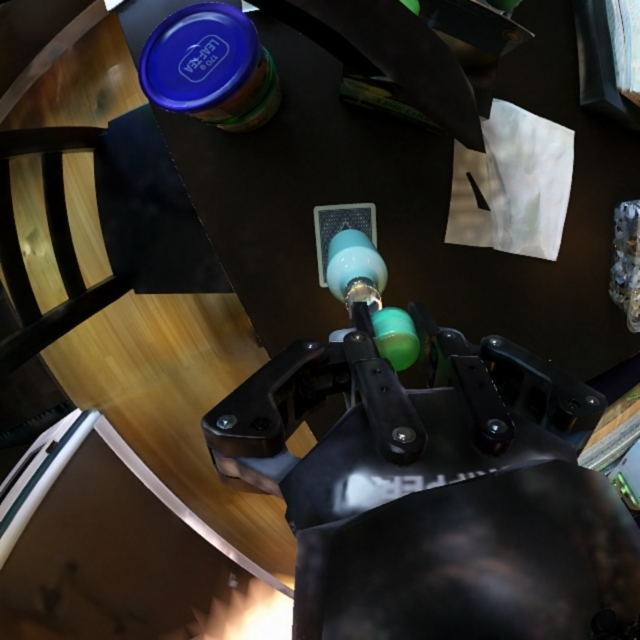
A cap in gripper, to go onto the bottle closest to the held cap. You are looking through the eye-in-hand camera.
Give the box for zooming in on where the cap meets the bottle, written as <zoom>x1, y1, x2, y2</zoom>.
<zoom>340, 270, 440, 370</zoom>
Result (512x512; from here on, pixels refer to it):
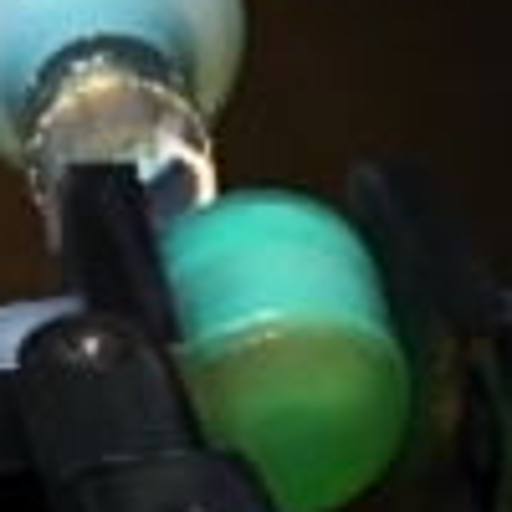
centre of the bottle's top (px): (129, 206)
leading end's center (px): (249, 300)
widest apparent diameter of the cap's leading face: 256 px
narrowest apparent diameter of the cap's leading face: 210 px
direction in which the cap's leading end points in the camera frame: [0.02, -0.53, 0.85]
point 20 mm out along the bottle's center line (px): (146, 282)
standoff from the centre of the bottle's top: 27.3 mm
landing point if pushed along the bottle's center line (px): (212, 195)
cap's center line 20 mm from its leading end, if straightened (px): (283, 399)
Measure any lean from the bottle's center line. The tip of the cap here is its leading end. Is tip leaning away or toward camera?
toward
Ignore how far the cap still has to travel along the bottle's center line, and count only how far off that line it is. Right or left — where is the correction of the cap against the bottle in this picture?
Left
